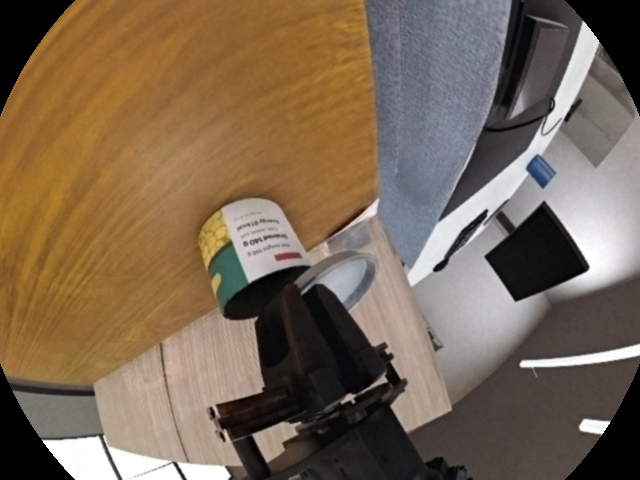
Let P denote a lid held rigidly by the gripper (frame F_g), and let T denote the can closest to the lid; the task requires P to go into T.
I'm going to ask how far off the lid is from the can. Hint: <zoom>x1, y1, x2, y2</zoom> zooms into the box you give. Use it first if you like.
<zoom>170, 80, 430, 340</zoom>
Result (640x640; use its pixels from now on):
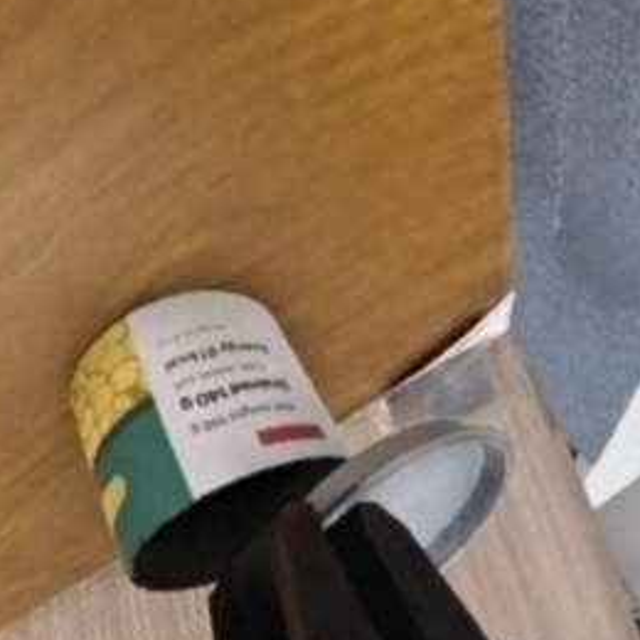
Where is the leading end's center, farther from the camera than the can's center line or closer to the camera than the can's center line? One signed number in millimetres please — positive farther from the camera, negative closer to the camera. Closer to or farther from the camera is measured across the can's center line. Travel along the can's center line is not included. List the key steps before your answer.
Leading end at (381, 519), can at (249, 532)
Gap along the axis ≈ 15.2 mm
Pushed straight in, it lands at (349, 466)
Its miss has a component of 12.6 px closer to the camera
Scale that way ≈ 1.41 px/mm
Offset = 12.6 / 1.41 = 8.9 mm
=> -8.9
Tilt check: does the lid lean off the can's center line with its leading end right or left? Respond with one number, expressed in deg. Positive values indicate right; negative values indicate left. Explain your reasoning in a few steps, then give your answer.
Leading end at (381, 519)
10 mm back along its center line: (406, 551)
If it were straight, that would be at (403, 556)
The difference has a component of 4.8 px right
At about 4.46 px/mm, that's 4.8 / 4.46 = 1.1 mm
Its back end leans asin(1.1 / 10) = 6° that way, so its leading end points left
=> -6
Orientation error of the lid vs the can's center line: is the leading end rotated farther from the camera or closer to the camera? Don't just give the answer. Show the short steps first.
If it were straight, the lid would be seen about 76° from end-on
It's seen about 65° from end-on
Its back end leans 76 - 65 = 11° closer to the camera, so its leading end points farther from the camera
=> farther
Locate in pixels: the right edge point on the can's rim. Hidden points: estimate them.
(358, 475)
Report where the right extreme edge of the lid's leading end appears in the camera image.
(481, 449)
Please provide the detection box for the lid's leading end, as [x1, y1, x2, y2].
[265, 418, 480, 602]
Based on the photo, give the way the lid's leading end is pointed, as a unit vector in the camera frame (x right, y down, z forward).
[-0.56, -0.59, 0.58]
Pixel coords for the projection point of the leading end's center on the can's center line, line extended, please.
(275, 586)
